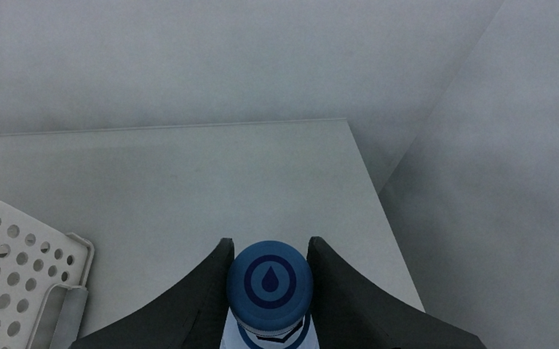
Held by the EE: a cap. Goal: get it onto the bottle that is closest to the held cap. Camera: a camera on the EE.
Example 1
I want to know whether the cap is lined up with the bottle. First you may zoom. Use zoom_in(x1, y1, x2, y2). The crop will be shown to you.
zoom_in(200, 199, 350, 349)
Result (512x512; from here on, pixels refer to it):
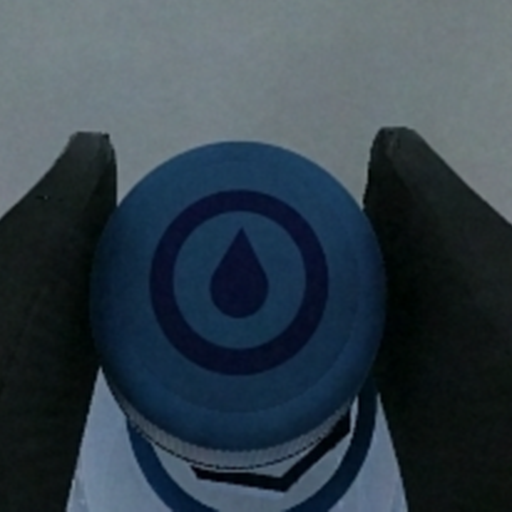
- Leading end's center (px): [236, 311]
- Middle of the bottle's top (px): [254, 369]
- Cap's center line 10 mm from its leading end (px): [238, 286]
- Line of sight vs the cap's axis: 13.9°
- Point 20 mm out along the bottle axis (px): [262, 330]
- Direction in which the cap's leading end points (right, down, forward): [-0.05, 0.61, 0.79]
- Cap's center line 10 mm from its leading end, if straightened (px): [238, 287]
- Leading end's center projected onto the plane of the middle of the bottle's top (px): [234, 333]
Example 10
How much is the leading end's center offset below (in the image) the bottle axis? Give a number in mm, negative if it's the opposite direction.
-4.0
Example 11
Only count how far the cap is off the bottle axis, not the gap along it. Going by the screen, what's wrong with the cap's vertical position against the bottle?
It's high
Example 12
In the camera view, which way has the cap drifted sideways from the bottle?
To the left
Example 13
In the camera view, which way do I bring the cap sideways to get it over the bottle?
To the right
